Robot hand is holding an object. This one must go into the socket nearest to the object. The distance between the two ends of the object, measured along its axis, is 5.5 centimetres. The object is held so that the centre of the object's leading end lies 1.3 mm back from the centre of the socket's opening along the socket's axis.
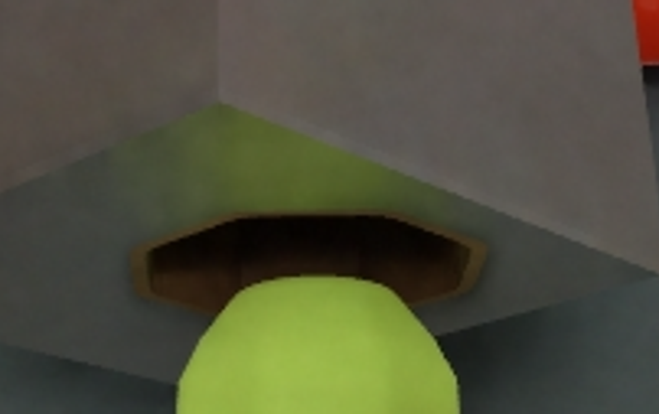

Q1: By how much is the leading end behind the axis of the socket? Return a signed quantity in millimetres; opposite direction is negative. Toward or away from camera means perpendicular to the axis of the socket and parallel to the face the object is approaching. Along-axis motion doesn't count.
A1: +1.9

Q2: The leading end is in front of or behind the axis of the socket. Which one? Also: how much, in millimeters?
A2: 1.9 mm behind

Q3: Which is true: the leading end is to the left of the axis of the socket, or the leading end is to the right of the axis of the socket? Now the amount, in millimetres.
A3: 0.5 mm right

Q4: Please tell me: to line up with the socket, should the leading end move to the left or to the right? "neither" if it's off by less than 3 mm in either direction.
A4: neither

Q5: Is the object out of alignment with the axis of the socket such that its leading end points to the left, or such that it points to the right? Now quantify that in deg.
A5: 0.9° right
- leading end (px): (315, 299)
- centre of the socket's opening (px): (307, 271)
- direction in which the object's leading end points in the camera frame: [-0.01, -0.86, 0.51]
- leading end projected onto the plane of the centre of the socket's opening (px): (314, 279)
